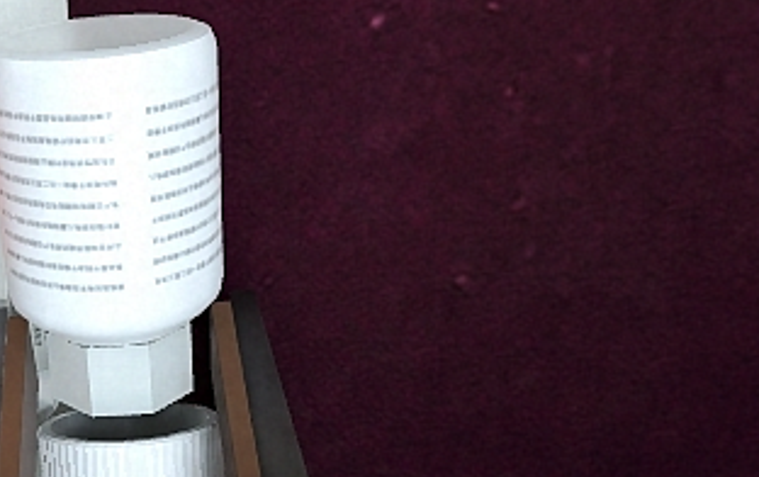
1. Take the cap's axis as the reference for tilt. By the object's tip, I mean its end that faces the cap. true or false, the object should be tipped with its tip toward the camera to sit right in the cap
true

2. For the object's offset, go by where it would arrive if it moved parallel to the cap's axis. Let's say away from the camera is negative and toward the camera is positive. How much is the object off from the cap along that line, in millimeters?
-4.2 mm

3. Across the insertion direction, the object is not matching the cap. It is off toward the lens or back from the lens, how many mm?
Back from the lens, 4.2 mm.
